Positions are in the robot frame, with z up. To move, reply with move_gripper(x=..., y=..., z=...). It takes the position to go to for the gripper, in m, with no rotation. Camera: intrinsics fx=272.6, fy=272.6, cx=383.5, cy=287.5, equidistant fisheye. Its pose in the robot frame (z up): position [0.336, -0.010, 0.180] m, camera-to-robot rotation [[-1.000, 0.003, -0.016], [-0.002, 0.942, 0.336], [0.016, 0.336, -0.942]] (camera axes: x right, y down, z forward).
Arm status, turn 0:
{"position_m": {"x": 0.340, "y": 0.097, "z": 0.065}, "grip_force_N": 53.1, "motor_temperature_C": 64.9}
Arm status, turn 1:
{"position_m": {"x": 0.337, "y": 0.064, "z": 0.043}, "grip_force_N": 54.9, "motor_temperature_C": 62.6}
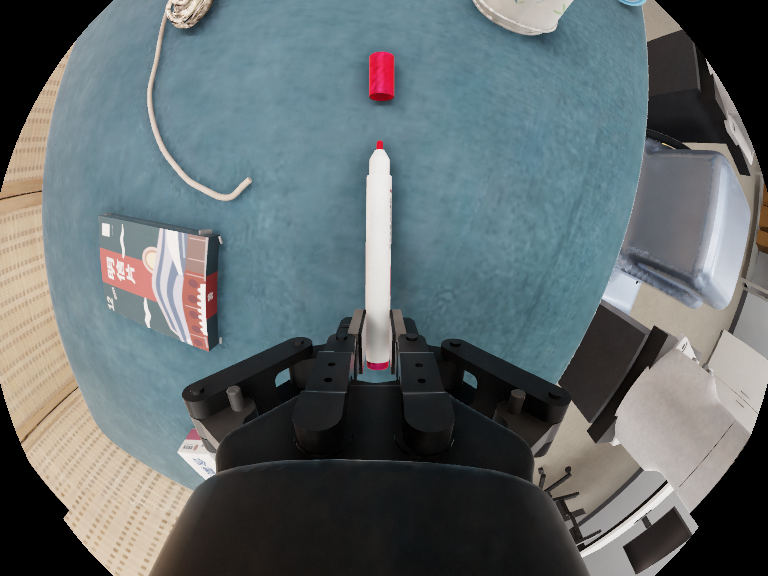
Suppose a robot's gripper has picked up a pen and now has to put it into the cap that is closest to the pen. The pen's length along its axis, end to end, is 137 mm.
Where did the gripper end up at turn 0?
{"x": 0.340, "y": 0.097, "z": 0.065}
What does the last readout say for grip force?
54.9 N
